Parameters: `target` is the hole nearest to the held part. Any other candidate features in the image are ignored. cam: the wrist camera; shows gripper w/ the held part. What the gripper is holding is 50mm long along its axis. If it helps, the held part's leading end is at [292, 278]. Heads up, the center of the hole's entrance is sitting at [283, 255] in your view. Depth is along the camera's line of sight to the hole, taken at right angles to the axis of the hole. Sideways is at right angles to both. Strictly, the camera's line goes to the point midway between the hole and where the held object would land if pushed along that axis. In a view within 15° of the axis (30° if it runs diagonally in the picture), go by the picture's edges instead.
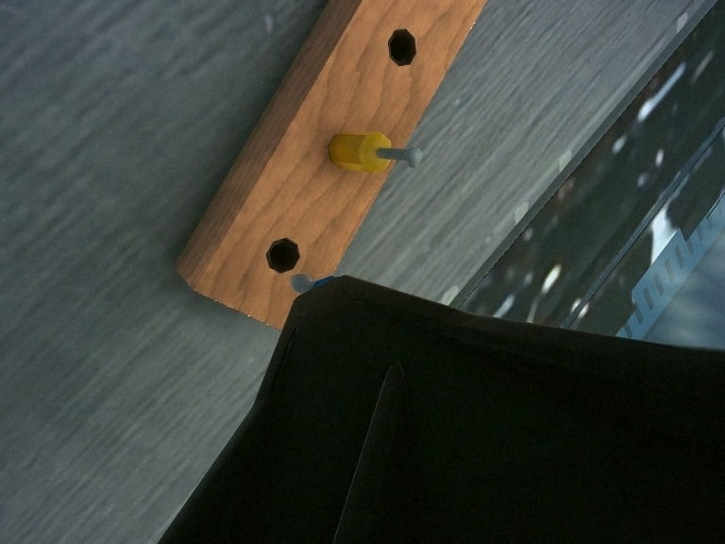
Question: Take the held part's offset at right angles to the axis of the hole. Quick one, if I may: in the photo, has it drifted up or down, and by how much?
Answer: Down, 3.6 mm

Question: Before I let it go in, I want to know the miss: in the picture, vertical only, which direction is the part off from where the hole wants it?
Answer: Down

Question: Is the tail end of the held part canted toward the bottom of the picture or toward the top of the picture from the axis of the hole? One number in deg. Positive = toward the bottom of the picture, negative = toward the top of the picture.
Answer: -1

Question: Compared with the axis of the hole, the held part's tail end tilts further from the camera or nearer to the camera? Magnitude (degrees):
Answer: 1° further

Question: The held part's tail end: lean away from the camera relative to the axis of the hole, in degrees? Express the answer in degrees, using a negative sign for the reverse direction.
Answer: +1

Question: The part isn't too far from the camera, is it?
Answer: No, it isn't.

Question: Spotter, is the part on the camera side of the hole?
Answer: Yes
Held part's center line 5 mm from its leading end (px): [301, 283]
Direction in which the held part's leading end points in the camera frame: [-0.53, -0.23, 0.82]
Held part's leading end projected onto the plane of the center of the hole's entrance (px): [271, 264]
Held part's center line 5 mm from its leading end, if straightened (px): [301, 283]
